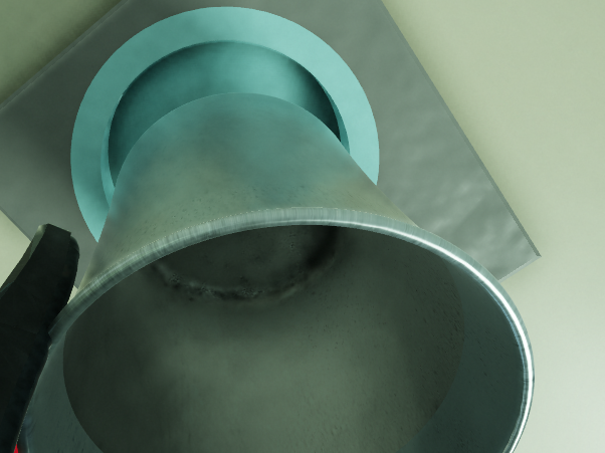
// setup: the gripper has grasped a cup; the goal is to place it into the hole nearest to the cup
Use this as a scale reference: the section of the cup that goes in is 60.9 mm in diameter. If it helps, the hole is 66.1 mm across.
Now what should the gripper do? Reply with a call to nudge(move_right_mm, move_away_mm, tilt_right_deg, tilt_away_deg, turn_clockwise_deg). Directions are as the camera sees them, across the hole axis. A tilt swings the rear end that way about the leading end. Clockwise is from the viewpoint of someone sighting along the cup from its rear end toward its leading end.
nudge(-1.4, -5.6, -2, -9, 0)
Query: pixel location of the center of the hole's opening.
[226, 170]
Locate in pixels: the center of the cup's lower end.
[235, 204]
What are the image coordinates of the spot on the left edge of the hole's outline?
[102, 183]
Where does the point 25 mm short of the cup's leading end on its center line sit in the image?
[245, 256]
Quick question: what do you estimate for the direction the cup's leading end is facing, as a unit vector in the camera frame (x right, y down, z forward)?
[-0.10, -0.52, 0.85]
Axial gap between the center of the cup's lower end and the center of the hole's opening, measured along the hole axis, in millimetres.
11.8 mm
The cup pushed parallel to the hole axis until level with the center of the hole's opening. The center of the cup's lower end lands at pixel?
[233, 190]
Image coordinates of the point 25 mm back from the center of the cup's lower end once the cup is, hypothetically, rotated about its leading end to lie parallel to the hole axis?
[239, 241]
